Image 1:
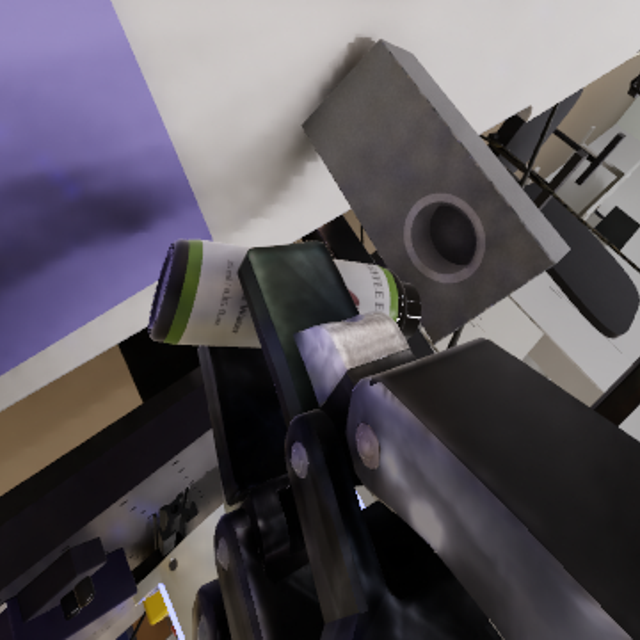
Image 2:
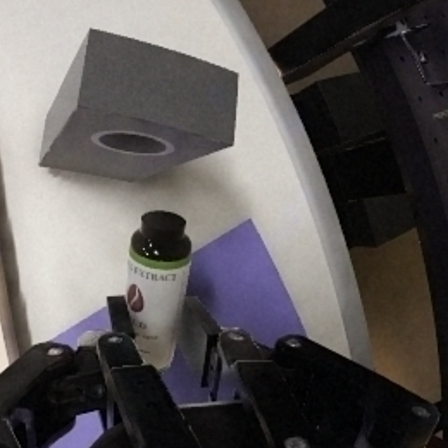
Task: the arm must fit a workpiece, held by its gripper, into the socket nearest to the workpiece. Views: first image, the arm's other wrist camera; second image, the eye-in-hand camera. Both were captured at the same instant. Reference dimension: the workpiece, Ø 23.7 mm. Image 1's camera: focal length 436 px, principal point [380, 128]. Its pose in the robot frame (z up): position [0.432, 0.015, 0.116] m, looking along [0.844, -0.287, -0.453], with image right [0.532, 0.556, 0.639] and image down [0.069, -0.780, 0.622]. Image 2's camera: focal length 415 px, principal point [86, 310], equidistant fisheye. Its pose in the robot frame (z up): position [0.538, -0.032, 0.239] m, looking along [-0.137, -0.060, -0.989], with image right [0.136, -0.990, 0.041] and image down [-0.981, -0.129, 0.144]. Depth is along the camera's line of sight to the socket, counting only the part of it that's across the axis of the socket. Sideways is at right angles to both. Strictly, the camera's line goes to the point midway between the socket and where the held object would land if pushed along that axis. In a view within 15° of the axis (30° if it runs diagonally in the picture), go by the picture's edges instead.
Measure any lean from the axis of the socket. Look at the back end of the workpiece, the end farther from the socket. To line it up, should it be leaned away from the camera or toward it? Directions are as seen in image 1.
Toward it
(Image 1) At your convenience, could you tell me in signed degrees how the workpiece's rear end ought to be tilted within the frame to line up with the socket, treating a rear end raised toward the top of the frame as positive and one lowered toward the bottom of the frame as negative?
-25°
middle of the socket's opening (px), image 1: [442, 237]
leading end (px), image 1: [405, 310]
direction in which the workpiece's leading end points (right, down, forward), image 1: [0.85, 0.27, 0.46]
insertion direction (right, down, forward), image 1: [0.53, 0.07, 0.84]
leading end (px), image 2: [163, 220]
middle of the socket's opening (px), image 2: [132, 143]
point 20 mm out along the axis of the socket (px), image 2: [125, 193]
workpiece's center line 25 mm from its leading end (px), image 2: [157, 278]
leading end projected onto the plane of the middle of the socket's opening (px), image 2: [173, 142]
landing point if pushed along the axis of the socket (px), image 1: [444, 287]
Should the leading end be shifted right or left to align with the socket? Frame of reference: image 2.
left
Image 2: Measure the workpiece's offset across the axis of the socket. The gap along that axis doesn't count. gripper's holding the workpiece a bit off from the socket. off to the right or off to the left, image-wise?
to the right
